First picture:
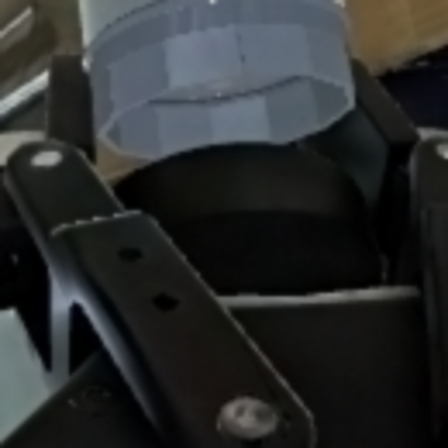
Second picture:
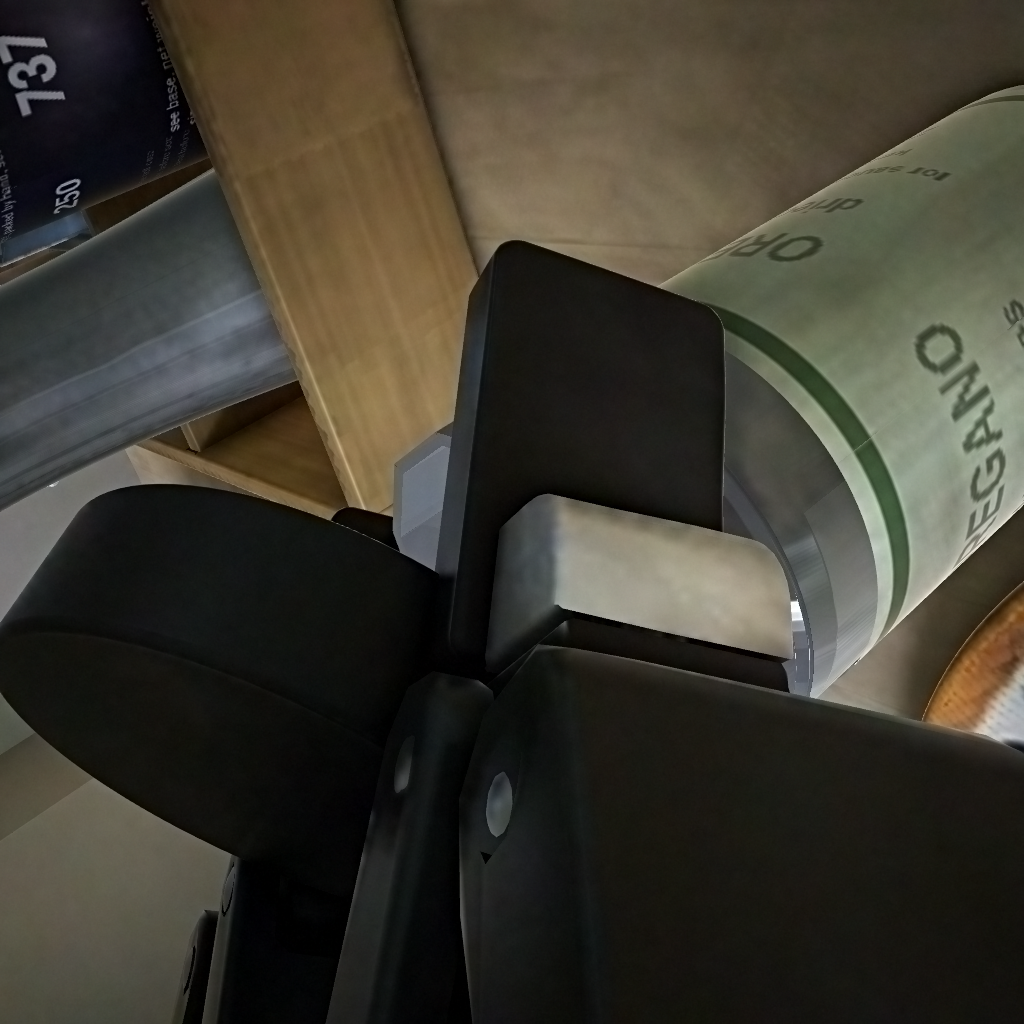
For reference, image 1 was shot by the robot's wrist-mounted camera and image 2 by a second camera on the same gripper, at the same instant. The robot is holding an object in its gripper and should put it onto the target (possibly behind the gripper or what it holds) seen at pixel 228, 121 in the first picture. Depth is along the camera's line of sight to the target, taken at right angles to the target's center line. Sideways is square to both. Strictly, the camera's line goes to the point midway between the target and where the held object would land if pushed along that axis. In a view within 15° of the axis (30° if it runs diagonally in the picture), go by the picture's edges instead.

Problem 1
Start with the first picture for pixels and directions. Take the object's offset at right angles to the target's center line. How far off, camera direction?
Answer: 9 mm too far from the camera.

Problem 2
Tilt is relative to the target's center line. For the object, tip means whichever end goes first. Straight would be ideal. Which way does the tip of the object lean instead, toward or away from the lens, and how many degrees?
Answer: Away from the lens, 28°

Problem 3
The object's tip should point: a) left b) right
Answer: b

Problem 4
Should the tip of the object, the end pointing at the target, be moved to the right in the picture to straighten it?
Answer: Yes

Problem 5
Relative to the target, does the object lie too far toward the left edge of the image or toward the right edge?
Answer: It lies too far toward the left edge.

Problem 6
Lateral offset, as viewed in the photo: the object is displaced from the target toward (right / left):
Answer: Left

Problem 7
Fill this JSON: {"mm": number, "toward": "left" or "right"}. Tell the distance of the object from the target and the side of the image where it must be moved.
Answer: {"mm": 4, "toward": "right"}
